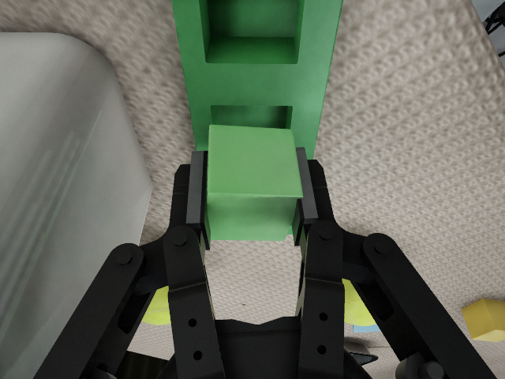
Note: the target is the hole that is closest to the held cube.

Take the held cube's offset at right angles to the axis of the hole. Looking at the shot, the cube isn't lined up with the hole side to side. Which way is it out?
Left

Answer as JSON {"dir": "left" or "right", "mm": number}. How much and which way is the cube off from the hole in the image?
{"dir": "left", "mm": 2.0}

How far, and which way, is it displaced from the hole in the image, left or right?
2.0 mm left

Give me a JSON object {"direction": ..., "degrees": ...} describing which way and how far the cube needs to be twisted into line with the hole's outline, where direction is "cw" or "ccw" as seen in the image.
{"direction": "ccw", "degrees": 7}

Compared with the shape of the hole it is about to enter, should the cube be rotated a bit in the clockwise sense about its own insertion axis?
No

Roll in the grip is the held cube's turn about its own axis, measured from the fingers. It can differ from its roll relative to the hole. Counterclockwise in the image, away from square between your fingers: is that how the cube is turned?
No

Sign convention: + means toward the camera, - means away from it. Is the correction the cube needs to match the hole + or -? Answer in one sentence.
The correction is -.

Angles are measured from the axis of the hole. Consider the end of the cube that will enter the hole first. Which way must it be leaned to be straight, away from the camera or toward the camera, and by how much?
Away from the camera, 3°

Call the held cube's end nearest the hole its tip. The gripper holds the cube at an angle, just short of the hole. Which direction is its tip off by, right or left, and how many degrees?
Left, 4 degrees

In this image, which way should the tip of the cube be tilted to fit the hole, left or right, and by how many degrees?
Right, 4 degrees
